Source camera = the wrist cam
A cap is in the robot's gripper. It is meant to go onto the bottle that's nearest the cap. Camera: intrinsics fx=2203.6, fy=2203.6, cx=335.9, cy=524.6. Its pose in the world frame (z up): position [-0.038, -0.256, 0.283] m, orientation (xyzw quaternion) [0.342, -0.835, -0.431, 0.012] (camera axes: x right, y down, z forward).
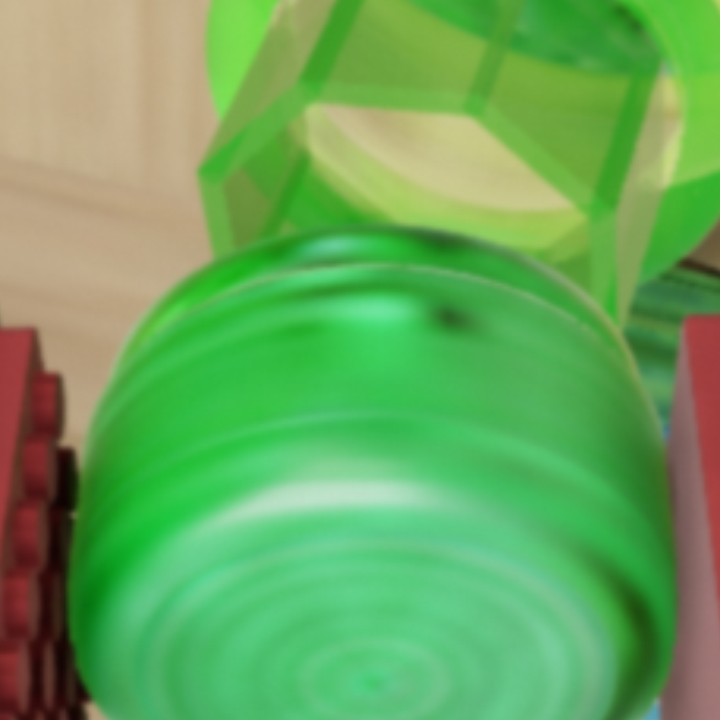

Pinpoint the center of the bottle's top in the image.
[408, 259]

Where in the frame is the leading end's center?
[373, 418]

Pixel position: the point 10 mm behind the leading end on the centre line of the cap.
[373, 566]

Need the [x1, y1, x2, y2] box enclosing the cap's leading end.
[107, 218, 642, 584]

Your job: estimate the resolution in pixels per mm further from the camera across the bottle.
13.4

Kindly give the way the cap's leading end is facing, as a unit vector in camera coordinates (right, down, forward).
[0.01, -0.76, 0.64]

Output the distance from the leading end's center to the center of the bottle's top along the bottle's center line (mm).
9

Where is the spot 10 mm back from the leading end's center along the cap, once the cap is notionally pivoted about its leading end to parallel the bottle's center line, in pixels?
[320, 559]

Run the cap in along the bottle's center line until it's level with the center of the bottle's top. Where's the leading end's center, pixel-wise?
[416, 305]

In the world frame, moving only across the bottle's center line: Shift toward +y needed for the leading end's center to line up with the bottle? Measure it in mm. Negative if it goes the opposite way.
-2

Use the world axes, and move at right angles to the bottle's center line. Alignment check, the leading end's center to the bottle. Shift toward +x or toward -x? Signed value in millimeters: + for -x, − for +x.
-2

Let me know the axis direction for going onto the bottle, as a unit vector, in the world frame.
[0.00, 0.00, -1.00]

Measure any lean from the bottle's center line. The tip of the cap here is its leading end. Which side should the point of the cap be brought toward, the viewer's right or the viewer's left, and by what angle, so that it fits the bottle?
The viewer's right, 15°

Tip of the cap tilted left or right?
Left

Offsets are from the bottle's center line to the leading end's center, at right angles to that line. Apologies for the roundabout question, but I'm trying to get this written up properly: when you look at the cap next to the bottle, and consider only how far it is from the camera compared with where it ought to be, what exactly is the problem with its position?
It's too far from the camera

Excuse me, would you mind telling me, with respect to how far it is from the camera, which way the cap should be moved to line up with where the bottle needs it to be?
Nearer the camera

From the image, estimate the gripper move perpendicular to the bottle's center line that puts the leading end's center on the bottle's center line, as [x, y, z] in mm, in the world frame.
[2.4, -2.2, 0.0]
